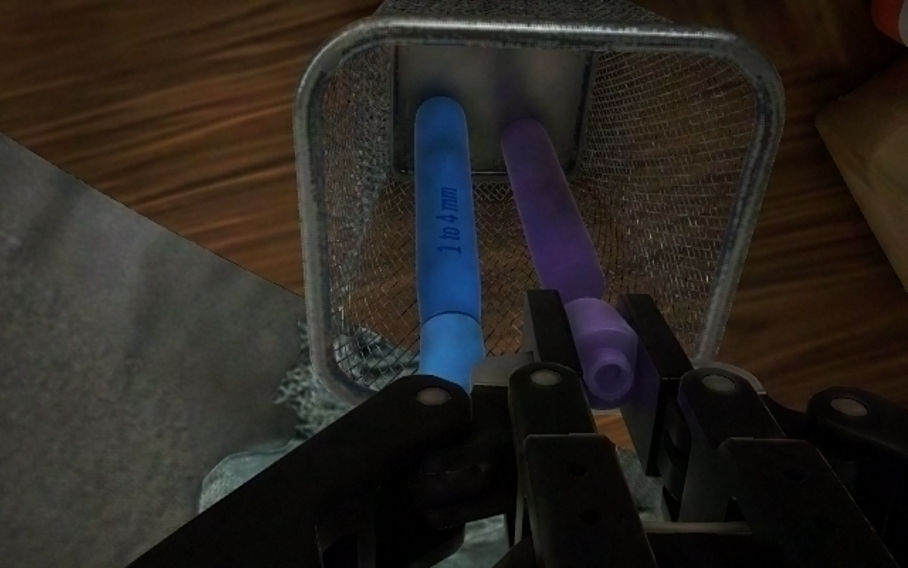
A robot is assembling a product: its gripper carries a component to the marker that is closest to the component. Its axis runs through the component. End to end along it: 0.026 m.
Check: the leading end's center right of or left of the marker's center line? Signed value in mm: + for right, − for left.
-0.7

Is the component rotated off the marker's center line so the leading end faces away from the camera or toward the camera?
away

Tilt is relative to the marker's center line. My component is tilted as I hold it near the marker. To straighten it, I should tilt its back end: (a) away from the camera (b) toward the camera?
a

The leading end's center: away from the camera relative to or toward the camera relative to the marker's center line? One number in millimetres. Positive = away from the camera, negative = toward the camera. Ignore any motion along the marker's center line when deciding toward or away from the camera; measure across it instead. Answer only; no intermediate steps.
-9.1

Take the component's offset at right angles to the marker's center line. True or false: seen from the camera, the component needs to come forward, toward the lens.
False

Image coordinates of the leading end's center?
[585, 330]

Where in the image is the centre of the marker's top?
[575, 287]

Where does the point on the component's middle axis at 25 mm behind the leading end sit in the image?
[608, 377]

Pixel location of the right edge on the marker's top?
[605, 278]

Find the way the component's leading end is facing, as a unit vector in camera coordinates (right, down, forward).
[-0.01, -0.30, 0.95]

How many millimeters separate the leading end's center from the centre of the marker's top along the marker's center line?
28.5 mm

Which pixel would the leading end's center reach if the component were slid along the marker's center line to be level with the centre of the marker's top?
[563, 260]
